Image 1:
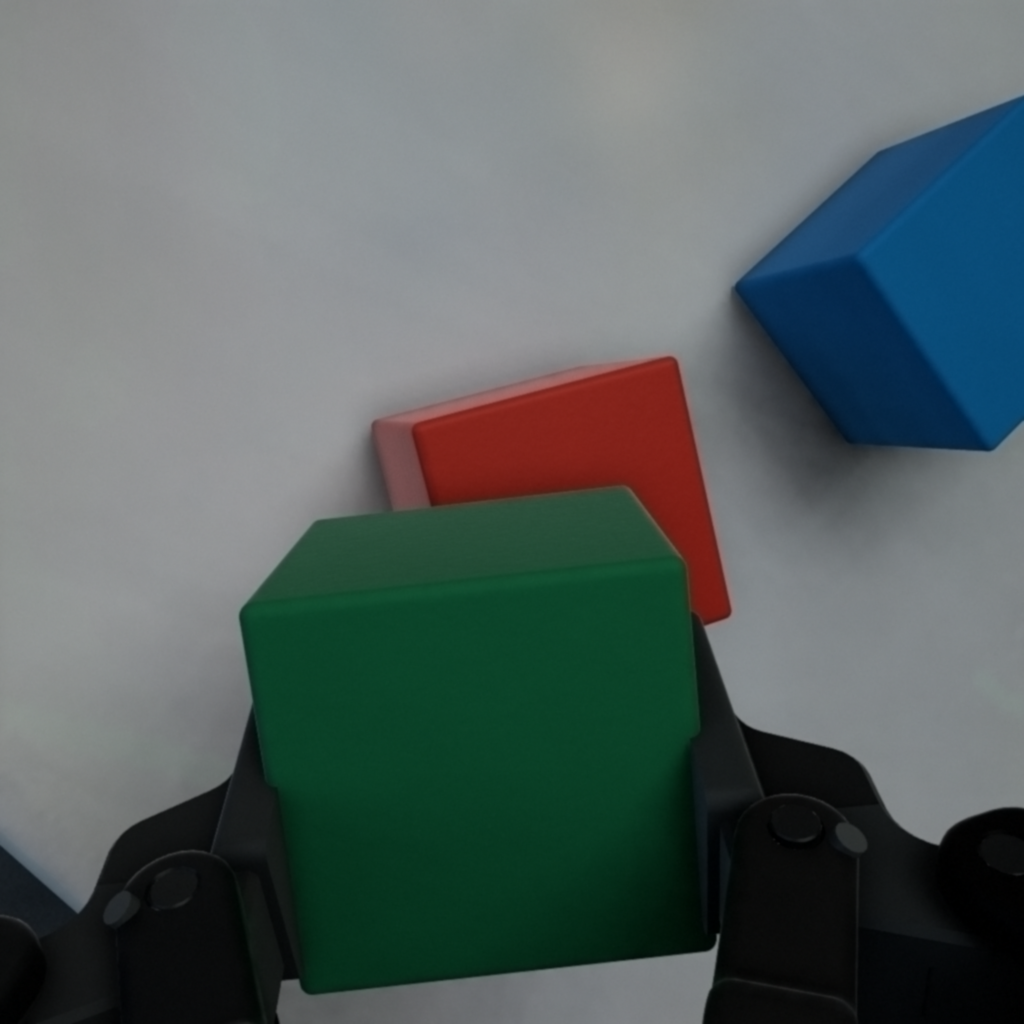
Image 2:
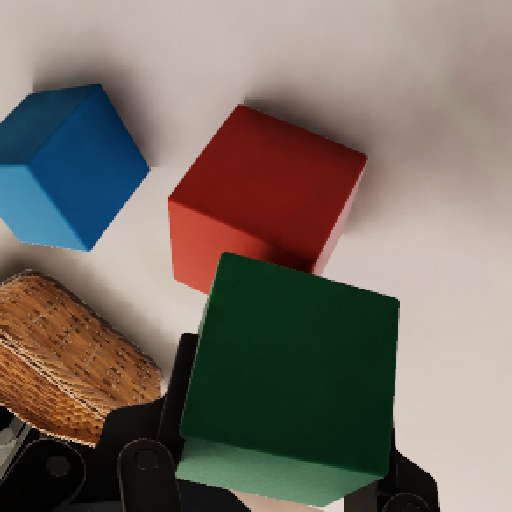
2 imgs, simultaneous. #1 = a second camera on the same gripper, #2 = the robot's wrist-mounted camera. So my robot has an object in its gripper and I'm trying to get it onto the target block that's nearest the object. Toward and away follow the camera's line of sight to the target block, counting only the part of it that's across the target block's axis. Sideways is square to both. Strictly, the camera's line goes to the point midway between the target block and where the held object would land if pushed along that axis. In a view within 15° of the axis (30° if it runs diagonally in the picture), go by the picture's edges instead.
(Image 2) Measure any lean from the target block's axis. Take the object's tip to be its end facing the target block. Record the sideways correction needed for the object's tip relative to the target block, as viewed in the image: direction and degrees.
Right, 15.3°
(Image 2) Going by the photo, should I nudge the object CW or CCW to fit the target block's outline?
Nudge it 7.2° CCW.
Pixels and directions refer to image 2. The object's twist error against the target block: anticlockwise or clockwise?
The twist error is clockwise.
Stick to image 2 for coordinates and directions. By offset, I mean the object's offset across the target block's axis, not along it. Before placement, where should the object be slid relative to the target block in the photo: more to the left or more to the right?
It should be slid more to the left.
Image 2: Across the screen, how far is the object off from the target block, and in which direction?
21.8 mm to the right
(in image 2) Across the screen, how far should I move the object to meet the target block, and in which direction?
21.8 mm to the left
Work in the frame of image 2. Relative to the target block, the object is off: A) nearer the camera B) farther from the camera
A
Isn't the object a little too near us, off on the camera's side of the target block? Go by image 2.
Yes
